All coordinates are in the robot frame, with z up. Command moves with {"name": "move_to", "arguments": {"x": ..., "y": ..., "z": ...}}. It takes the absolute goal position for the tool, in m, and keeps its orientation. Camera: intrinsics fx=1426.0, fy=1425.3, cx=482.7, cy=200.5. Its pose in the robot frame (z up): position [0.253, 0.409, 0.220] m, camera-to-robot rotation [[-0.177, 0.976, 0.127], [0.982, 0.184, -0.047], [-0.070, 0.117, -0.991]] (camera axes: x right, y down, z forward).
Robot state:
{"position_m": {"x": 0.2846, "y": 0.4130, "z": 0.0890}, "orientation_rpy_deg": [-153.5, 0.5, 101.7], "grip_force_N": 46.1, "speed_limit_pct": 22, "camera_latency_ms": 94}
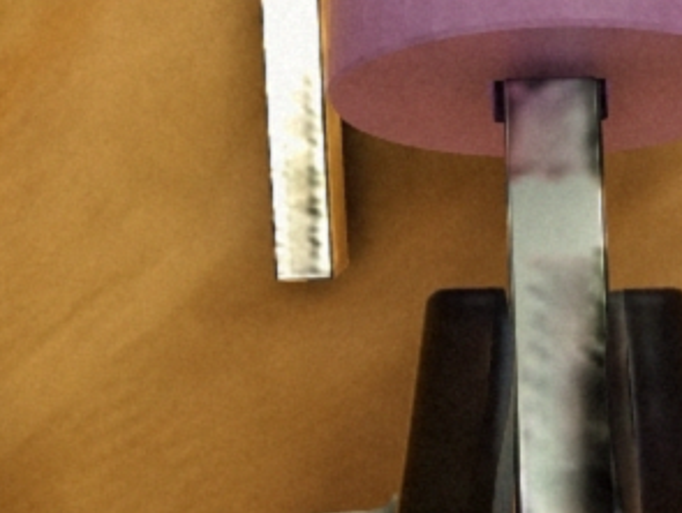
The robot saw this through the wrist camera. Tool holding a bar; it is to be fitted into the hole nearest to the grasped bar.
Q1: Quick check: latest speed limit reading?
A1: 22%

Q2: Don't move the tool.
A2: {"name": "move_to", "arguments": {"x": 0.2846, "y": 0.4130, "z": 0.0890}}
